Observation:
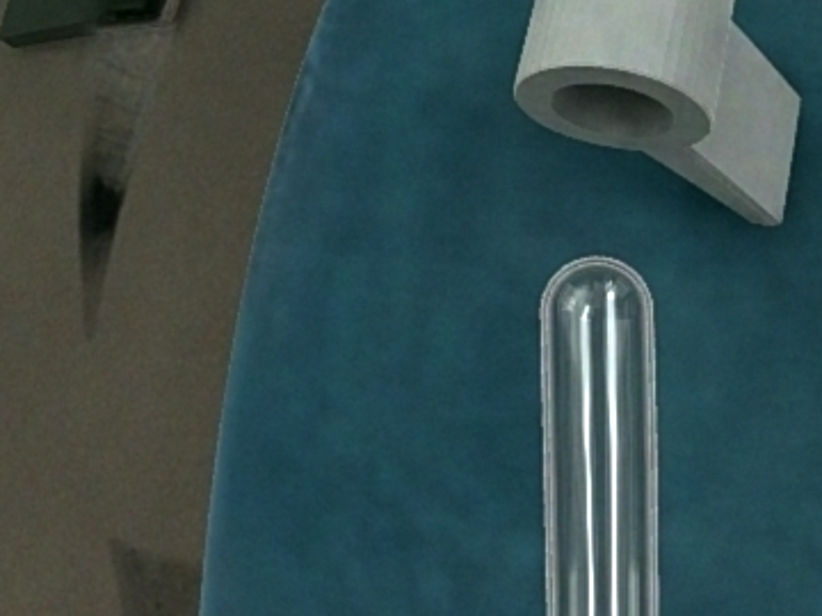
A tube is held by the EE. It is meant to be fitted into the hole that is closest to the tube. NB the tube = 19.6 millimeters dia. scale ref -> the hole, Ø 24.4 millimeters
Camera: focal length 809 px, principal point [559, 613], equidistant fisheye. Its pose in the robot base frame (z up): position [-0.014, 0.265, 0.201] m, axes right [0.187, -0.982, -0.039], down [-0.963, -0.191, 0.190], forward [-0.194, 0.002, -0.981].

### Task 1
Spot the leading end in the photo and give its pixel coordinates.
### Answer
[595, 258]
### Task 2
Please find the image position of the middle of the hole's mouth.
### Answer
[612, 111]
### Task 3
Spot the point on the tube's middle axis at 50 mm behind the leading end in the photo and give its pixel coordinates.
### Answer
[601, 538]
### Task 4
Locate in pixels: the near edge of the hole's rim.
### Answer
[617, 85]
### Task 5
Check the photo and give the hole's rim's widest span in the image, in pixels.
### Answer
127 px
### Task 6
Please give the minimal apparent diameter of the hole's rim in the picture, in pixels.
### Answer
50 px
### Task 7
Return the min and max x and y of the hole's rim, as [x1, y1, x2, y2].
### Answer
[549, 83, 674, 137]
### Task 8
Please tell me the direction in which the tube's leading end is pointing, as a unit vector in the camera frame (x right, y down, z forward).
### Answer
[-0.02, -0.99, -0.17]
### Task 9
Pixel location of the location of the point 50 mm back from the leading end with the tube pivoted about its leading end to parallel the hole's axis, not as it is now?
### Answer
[542, 533]
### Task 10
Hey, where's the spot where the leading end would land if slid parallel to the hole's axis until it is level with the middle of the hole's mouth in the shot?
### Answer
[627, 98]
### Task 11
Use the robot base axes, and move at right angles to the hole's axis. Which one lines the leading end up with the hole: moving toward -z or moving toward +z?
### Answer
-z
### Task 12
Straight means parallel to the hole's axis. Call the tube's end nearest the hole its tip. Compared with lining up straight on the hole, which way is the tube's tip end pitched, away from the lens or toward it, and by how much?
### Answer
Away from the lens, 2°
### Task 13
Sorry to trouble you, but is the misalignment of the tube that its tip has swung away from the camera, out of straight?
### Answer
Yes
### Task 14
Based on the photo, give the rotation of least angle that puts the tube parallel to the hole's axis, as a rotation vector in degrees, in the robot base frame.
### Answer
[0, -1, -12]
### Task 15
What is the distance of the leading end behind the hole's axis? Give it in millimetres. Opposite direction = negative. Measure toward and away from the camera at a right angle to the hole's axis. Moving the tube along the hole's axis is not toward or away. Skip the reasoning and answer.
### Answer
-7.7
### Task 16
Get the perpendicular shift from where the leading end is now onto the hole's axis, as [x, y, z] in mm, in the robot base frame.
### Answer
[0.0, 2.7, -7.6]
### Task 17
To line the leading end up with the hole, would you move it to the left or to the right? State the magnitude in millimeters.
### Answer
left, 2.3 mm
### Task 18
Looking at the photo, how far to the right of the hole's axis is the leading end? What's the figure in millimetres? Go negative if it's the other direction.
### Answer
2.3
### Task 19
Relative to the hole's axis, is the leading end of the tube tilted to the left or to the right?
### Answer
left
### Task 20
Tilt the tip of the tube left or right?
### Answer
Right
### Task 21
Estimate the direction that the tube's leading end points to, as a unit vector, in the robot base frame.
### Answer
[0.98, 0.21, -0.02]
